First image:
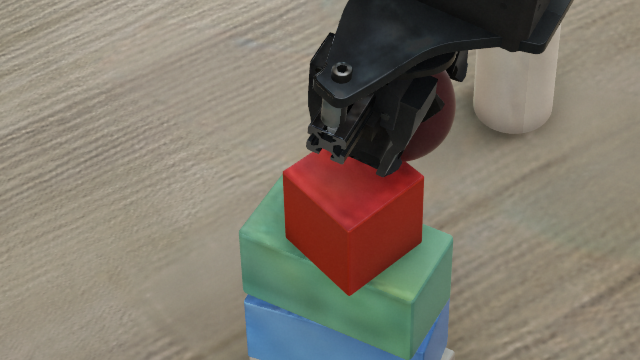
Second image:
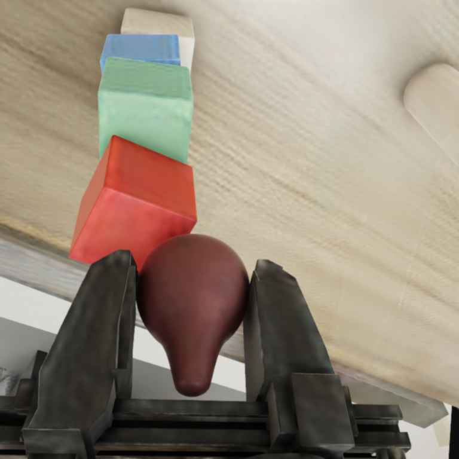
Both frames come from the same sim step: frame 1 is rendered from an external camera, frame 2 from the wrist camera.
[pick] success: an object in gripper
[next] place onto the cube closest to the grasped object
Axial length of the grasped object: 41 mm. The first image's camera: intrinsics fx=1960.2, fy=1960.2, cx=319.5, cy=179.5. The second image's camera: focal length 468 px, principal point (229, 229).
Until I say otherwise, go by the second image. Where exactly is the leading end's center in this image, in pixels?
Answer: (193, 268)
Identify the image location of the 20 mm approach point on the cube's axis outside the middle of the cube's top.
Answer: (129, 288)
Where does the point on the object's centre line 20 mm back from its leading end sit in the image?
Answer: (192, 321)
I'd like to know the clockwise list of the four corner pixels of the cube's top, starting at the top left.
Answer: (99, 184), (200, 219), (160, 284), (67, 258)
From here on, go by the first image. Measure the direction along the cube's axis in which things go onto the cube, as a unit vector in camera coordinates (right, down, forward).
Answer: [0.02, 0.66, 0.75]
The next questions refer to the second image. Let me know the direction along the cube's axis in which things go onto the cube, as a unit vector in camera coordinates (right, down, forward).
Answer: [-0.11, -0.64, 0.76]
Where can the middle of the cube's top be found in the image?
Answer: (132, 239)
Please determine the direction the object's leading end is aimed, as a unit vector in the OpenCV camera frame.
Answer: [-0.05, -0.65, 0.76]
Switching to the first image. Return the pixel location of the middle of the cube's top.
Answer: (352, 174)
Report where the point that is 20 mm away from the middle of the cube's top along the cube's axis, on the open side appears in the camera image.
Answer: (351, 127)
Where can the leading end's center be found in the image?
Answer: (397, 124)
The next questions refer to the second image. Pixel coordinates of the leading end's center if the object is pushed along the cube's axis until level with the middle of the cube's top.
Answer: (192, 254)
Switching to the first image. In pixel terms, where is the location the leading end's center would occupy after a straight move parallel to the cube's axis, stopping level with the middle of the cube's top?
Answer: (397, 138)
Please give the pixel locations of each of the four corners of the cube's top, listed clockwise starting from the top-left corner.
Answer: (277, 173), (355, 120), (426, 176), (348, 232)
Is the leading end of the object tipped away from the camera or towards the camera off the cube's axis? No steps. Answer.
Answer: away
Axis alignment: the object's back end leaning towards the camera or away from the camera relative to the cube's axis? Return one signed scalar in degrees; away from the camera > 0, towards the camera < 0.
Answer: -3.3
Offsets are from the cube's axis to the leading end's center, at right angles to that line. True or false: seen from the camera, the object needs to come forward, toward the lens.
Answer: True
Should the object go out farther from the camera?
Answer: No
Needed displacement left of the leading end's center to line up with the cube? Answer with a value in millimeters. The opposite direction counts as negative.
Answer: 12.9
